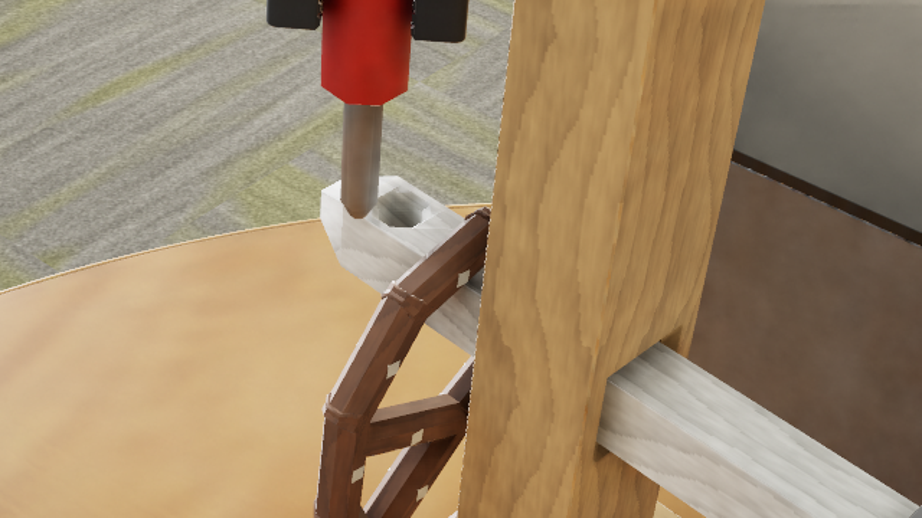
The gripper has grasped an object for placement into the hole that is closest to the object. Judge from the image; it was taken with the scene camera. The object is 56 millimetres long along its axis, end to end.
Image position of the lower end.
(358, 214)
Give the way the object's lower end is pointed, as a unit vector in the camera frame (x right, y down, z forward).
[-0.08, 0.73, 0.68]
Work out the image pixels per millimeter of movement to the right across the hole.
6.1
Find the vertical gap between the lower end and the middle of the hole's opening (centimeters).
0.18 cm
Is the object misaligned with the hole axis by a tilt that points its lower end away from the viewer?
yes
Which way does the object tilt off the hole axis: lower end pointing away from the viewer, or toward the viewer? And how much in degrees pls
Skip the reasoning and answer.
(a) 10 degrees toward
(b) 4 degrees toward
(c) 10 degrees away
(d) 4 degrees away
d
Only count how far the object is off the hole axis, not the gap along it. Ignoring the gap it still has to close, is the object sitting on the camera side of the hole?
Yes
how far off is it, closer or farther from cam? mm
closer, 4.5 mm
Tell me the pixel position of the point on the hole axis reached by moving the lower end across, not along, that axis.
(401, 200)
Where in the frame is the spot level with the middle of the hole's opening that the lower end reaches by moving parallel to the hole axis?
(357, 223)
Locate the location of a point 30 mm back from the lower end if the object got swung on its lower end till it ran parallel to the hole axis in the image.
(366, 56)
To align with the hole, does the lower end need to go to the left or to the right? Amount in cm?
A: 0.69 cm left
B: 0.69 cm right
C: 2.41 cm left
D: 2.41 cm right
B
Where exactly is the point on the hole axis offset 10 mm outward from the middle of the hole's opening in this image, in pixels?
(404, 160)
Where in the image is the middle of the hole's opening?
(401, 209)
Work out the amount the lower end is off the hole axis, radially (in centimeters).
0.83 cm
